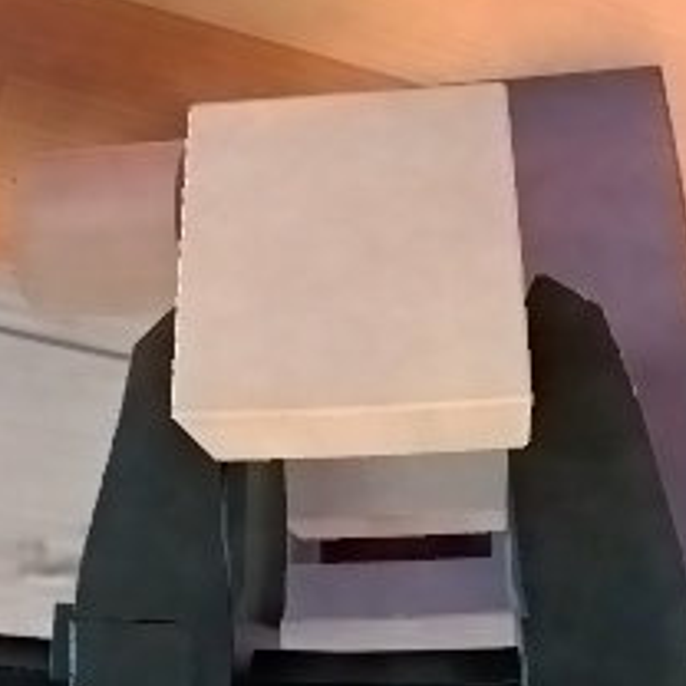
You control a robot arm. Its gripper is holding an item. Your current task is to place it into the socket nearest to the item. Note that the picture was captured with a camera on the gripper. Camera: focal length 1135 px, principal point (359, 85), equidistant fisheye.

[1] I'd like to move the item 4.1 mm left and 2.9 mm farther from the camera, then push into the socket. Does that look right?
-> No. Tilt the item's back end 5.9° farther from the camera, pivoting on its leading end. Then make that move, and push it straight in.

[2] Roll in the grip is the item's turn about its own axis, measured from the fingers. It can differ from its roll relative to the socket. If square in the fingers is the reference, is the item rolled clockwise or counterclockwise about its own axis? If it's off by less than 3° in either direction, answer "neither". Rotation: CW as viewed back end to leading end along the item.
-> neither
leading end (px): (406, 427)
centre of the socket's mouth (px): (389, 463)
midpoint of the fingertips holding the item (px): (387, 310)
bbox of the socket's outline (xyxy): [288, 364, 492, 564]
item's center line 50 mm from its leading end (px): (361, 291)
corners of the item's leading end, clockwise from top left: (300, 329), (508, 317), (521, 530), (299, 540)
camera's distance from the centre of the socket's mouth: 17.0 cm
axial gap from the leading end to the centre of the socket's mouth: 19.0 mm
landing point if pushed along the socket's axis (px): (422, 471)
